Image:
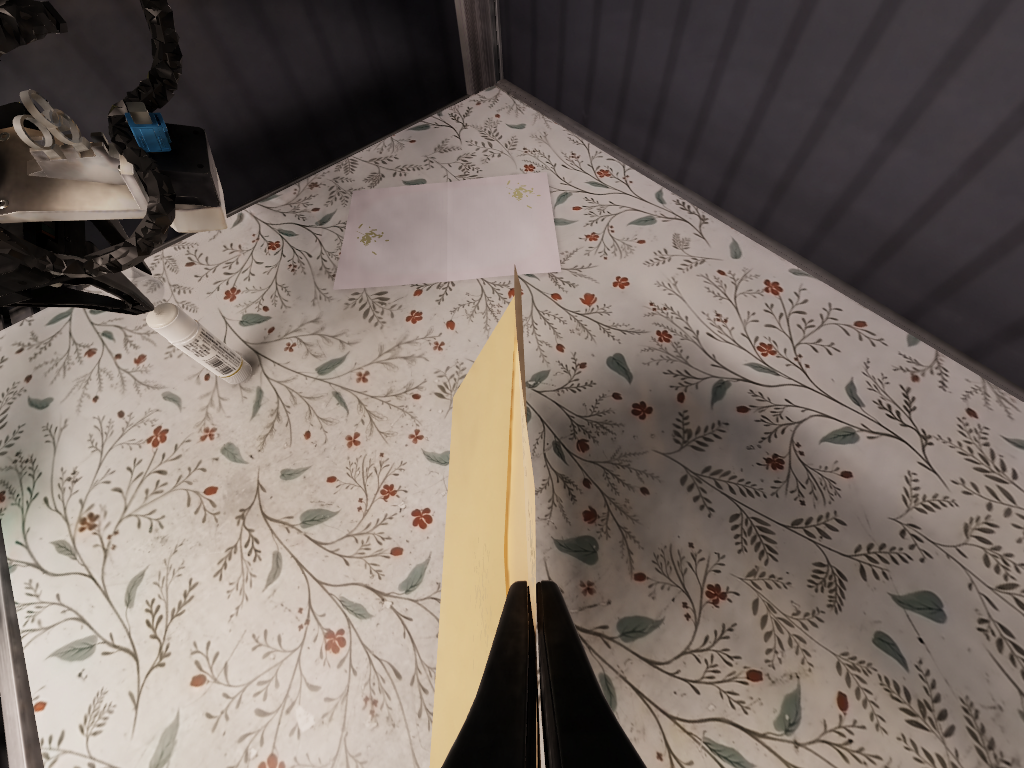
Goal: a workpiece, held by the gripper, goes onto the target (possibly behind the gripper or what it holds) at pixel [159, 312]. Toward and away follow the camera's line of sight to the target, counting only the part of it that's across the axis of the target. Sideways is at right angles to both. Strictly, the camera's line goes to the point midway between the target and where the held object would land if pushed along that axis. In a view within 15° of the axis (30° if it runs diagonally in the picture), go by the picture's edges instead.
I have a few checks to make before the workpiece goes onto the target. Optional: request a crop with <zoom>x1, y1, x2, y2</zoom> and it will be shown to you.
<zoom>100, 260, 200, 360</zoom>
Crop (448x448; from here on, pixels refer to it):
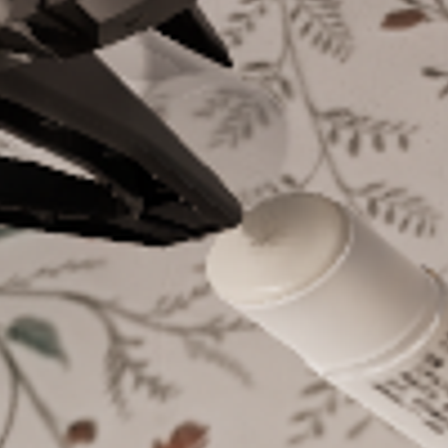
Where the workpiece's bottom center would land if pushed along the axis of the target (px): (270, 197)
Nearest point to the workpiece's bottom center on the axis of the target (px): (208, 193)
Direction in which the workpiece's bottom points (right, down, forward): [0.03, 0.24, 0.97]
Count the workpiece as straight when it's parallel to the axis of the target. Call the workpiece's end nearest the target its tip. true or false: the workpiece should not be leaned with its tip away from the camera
true
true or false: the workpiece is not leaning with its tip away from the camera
false
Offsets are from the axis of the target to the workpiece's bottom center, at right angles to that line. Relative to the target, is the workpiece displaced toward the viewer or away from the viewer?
Away from the viewer
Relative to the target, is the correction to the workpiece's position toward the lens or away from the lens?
Toward the lens
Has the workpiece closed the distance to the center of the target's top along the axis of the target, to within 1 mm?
No
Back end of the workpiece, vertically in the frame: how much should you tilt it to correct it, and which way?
11°, up
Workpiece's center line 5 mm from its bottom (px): (186, 140)
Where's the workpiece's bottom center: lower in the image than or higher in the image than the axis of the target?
Higher
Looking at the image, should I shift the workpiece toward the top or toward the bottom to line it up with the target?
Shift it toward the bottom of the image.
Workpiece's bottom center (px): (214, 154)
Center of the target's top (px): (264, 236)
